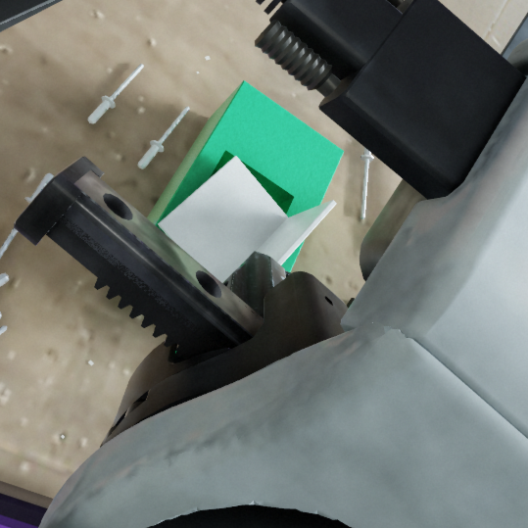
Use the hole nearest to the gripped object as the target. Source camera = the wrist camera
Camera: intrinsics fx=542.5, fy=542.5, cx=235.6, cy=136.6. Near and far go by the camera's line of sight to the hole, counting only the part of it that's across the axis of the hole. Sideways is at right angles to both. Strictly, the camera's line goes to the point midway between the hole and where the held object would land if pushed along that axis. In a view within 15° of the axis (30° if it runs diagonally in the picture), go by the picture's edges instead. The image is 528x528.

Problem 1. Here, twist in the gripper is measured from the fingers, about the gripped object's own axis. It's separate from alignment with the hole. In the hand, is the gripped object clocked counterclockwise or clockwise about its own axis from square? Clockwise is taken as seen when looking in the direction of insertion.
Clockwise

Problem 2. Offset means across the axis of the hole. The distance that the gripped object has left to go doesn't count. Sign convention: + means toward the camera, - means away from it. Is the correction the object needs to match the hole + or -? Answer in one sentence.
The correction is -.

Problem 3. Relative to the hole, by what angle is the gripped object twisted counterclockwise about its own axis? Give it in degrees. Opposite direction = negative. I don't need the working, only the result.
-17

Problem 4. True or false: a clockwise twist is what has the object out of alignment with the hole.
True
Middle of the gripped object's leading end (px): x=226, y=223
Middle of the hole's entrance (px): x=237, y=216
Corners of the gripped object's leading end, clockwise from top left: x=157, y=224, x=234, y=156, x=289, y=221, x=218, y=296
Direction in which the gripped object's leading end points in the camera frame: [-0.40, 0.32, 0.86]
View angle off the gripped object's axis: 25°
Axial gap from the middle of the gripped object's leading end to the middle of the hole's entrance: 4.2 mm
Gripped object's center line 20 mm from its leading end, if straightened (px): x=247, y=211
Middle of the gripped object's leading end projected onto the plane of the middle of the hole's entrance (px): x=222, y=225
